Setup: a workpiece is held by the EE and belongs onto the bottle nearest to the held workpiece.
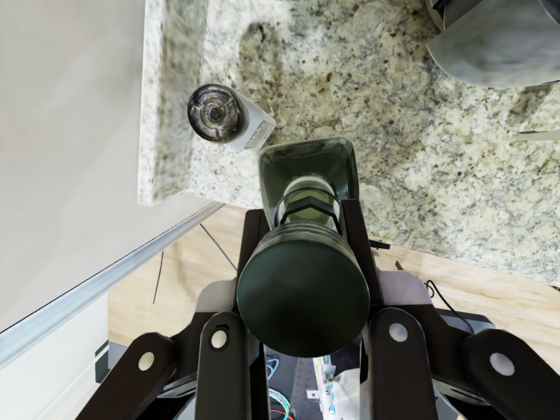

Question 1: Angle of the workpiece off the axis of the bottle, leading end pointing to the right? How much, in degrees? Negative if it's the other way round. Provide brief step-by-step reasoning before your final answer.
Leading end at [303, 269]
10 mm back along its center line: [301, 287]
If it were straight, that would be at [302, 288]
The difference has a component of 0.3 px to the left
At about 3.85 px/mm, that's 0.3 / 3.85 = 0.1 mm
Its rear end leans asin(0.1 / 10) = 1° that way, so its leading end points to the right
Answer: 1
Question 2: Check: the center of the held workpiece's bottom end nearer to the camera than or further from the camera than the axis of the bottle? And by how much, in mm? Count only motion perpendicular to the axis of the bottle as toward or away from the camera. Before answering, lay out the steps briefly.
Leading end at [303, 269], bottle at [308, 236]
Gap along the axis ≈ 19.7 mm
Pushed straight on, it lands at [304, 242]
Its miss has a component of 6.4 px further from the camera
Scale that way ≈ 2.44 px/mm
Offset = 6.4 / 2.44 = 2.6 mm
Answer: Further, 2.6 mm
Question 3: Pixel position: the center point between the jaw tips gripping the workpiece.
[302, 218]
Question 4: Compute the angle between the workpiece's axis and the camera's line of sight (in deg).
27 degrees
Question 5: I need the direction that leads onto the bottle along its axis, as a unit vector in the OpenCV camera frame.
[0.12, -0.27, 0.96]
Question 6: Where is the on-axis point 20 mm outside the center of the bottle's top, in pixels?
[308, 262]
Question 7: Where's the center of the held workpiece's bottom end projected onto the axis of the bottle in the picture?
[308, 261]
